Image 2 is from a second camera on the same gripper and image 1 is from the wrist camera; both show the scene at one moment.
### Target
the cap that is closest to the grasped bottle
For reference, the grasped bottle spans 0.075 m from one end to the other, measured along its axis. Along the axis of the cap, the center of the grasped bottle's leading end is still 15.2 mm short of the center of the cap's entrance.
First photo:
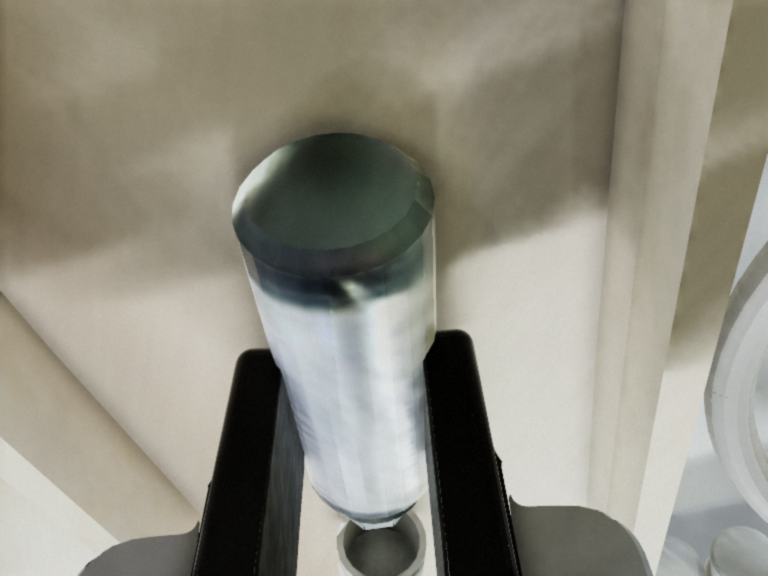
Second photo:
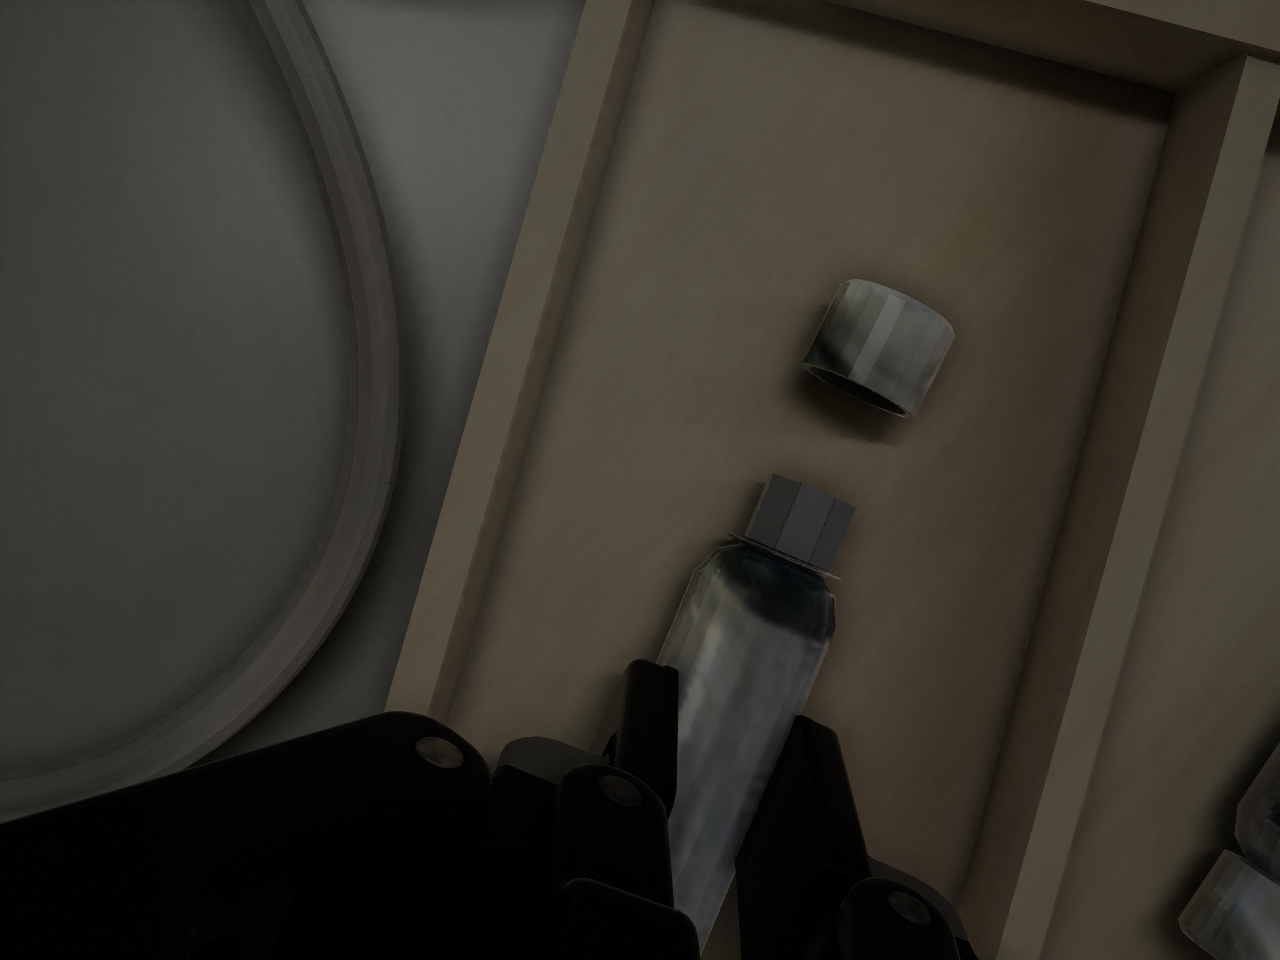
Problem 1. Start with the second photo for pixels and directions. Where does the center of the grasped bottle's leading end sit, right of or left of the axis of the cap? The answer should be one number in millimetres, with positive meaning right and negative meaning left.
0.7
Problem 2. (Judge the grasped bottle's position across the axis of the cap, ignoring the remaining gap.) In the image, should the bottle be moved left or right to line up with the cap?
Left
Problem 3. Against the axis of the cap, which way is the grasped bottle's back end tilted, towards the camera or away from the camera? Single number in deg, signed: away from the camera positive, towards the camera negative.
0
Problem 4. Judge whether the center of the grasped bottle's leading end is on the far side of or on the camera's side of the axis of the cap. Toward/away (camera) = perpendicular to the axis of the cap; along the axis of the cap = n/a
Far side
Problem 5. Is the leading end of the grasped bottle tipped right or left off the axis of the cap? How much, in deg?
4° left
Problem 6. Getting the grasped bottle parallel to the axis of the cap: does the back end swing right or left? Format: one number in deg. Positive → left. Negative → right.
4
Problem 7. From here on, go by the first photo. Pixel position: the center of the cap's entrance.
[381, 540]
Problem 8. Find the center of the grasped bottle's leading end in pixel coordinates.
[375, 494]
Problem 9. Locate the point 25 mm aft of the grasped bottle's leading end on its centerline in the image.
[364, 425]
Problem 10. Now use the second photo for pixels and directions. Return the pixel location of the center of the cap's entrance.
[856, 390]
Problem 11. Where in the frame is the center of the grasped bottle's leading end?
[812, 490]
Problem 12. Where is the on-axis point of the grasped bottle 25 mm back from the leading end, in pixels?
[745, 652]
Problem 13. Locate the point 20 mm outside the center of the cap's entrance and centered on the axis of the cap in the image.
[792, 518]
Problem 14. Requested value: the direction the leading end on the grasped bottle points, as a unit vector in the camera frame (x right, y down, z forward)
[0.38, -0.92, -0.01]
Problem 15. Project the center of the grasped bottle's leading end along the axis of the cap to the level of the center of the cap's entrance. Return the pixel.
[860, 394]
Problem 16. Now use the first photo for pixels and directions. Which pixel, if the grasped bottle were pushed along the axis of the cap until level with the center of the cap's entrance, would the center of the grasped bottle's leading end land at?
[375, 530]
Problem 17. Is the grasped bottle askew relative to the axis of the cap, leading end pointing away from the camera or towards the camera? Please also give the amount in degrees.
1° away
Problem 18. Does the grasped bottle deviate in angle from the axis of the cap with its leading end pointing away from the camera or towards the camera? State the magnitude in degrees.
1° away
